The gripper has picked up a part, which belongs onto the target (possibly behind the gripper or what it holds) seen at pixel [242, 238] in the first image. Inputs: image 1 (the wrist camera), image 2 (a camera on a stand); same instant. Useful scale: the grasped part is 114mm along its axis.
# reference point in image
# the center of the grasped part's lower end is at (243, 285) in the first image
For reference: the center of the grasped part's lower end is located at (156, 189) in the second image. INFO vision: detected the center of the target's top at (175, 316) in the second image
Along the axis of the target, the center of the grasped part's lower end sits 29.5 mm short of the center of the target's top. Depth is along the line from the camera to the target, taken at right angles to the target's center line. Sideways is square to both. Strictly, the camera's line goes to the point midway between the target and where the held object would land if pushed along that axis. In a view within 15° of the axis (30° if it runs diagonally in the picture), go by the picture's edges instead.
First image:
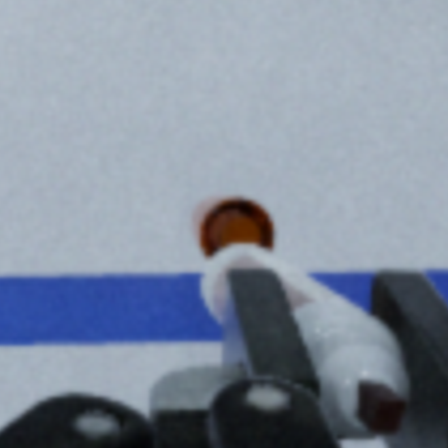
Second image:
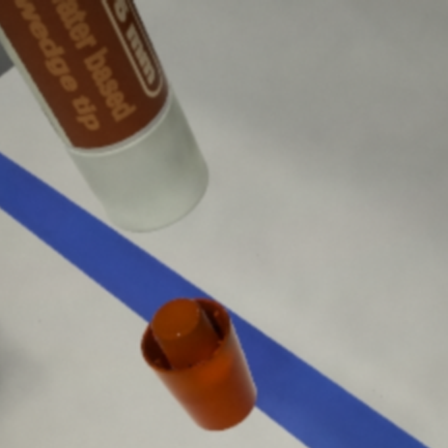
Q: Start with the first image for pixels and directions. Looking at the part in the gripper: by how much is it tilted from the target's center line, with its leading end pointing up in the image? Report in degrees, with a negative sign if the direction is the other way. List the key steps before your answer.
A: Leading end at (243, 285)
50 mm back along its center line: (287, 325)
If it were straight, that would be at (307, 339)
The difference has a component of 14.2 px up in the image
At about 5.97 px/mm, that's 14.2 / 5.97 = 2.4 mm
Its rear end leans asin(2.4 / 50) = 3° that way, so its leading end points down in the image
So: -3
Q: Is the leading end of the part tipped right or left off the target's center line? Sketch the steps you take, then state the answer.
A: Leading end at (243, 285)
50 mm back along its center line: (287, 325)
If it were straight, that would be at (307, 339)
The difference has a component of 20.3 px left
At about 5.98 px/mm, that's 20.3 / 5.98 = 3.4 mm
Its rear end leans asin(3.4 / 50) = 4° that way, so its leading end points right
So: Right
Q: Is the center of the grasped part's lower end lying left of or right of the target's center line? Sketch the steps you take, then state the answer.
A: Leading end at (243, 285), target at (242, 238)
Gap along the axis ≈ 29.5 mm
Pushed straight on, it lands at (216, 262)
Its miss has a component of 25.3 px left
Scale that way ≈ 4.25 px/mm
Offset = 25.3 / 4.25 = 6.0 mm
So: Left
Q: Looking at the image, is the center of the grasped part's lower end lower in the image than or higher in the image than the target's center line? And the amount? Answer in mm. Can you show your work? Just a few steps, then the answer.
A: Leading end at (243, 285), target at (242, 238)
Gap along the axis ≈ 29.5 mm
Pushed straight on, it lands at (216, 262)
Its miss has a component of 23.5 px down in the image
Scale that way ≈ 4.25 px/mm
Offset = 23.5 / 4.25 = 5.5 mm
So: Lower, 5.5 mm
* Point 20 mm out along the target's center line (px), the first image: (261, 251)
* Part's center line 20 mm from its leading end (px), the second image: (103, 88)
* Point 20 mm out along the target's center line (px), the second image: (132, 240)
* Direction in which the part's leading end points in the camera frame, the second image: [0.28, 0.52, 0.81]
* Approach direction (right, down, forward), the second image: [0.29, 0.58, 0.76]
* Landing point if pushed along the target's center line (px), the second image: (216, 311)
